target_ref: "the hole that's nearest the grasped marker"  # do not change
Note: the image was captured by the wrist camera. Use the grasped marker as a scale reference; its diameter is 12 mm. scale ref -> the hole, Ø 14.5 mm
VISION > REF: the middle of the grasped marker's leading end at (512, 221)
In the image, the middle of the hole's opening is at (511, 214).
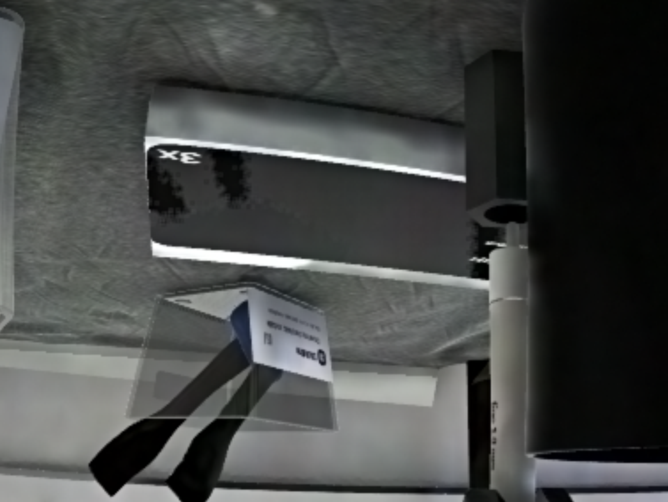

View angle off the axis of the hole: 69.1°
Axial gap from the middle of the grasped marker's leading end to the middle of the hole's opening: 3 mm
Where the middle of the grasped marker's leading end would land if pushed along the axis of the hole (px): (512, 210)
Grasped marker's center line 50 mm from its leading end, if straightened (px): (512, 420)
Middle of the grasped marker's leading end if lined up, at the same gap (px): (511, 225)

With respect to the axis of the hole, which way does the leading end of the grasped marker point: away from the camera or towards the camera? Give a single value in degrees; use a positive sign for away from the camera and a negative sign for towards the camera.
0.6

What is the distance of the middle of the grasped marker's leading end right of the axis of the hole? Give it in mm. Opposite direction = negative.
0

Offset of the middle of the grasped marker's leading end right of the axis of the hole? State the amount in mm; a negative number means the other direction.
0

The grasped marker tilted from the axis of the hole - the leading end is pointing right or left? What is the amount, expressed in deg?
Left, 0.2°

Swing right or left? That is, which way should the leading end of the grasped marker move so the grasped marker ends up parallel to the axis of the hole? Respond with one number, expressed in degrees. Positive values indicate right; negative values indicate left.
0.2

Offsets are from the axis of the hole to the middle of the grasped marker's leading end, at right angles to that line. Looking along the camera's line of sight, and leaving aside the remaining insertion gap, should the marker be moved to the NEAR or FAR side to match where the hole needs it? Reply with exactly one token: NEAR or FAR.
FAR

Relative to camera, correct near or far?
Far
